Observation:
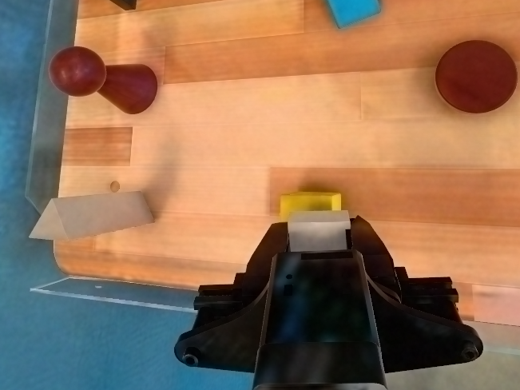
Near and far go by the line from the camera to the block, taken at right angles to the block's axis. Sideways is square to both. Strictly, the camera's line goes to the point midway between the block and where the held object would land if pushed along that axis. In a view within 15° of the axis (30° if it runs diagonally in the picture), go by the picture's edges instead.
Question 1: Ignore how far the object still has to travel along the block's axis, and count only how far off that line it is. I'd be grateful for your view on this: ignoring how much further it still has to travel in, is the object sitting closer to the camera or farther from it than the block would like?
closer

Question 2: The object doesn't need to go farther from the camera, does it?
Yes, it does.

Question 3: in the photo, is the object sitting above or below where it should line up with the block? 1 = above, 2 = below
2

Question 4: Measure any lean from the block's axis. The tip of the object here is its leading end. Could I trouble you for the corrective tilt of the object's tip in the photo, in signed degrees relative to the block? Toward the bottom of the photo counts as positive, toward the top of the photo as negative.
+20.1°

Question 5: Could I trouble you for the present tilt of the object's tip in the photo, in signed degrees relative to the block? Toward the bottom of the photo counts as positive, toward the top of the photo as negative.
-20.1°

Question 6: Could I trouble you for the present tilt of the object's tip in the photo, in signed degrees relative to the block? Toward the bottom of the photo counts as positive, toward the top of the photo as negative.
-20.1°
